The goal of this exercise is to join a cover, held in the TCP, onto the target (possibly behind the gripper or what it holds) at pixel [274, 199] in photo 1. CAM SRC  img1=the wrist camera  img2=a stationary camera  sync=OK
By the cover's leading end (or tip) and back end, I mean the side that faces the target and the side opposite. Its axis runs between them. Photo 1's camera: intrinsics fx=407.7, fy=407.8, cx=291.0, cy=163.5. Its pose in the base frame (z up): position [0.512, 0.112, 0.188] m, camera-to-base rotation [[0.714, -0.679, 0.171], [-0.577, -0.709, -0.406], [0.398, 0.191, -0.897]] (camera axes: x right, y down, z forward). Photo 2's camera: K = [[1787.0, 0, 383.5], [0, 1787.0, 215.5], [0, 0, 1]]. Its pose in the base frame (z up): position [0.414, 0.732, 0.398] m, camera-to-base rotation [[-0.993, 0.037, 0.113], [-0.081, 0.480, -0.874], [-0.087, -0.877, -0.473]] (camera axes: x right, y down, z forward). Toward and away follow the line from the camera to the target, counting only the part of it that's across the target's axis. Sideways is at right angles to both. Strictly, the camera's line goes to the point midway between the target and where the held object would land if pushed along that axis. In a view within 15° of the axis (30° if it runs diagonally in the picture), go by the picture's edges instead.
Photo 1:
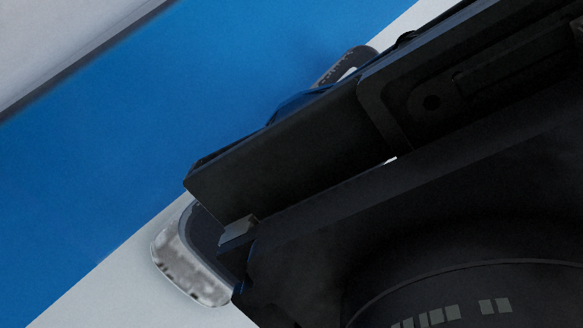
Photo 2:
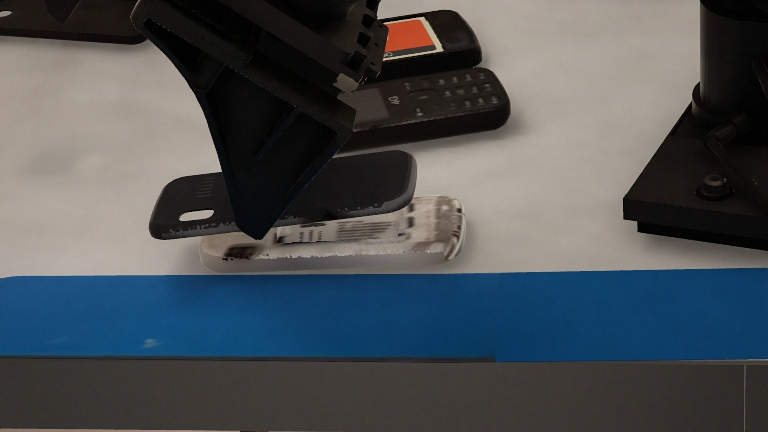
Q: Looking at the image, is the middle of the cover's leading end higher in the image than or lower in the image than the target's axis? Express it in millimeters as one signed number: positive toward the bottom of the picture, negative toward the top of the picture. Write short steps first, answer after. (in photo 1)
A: Leading end at (308, 167), target at (274, 199)
Gap along the axis ≈ 17.7 mm
Pushed straight on, it lands at (292, 160)
Its miss has a component of 42.5 px toward the top of the picture
Scale that way ≈ 2.08 px/mm
Offset = 42.5 / 2.08 = 20.4 mm
Answer: -20.4

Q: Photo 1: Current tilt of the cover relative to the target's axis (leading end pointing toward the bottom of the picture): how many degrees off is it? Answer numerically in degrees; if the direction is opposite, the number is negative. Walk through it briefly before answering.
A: Leading end at (308, 167)
10 mm back along its center line: (320, 171)
If it were straight, that would be at (318, 172)
The difference has a component of 2.0 px toward the top of the picture
At about 2.38 px/mm, that's 2.0 / 2.38 = 0.8 mm
Its back end leans asin(0.8 / 10) = 5° that way, so its leading end points toward the bottom of the picture
Answer: 5

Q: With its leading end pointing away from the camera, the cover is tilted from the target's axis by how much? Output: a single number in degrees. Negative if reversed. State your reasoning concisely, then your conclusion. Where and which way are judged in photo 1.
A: If it were straight, the cover would be seen about 29° from end-on
It's seen about 31° from end-on
Its back end leans 31 - 29 = 2° further from the camera, so its leading end points nearer to the camera
Answer: -2
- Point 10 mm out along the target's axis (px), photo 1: (282, 204)
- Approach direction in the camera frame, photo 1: [-0.40, -0.19, 0.90]
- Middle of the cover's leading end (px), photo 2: (284, 198)
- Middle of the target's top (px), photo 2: (332, 222)
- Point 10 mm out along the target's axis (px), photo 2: (329, 203)
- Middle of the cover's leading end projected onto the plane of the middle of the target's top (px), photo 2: (288, 233)
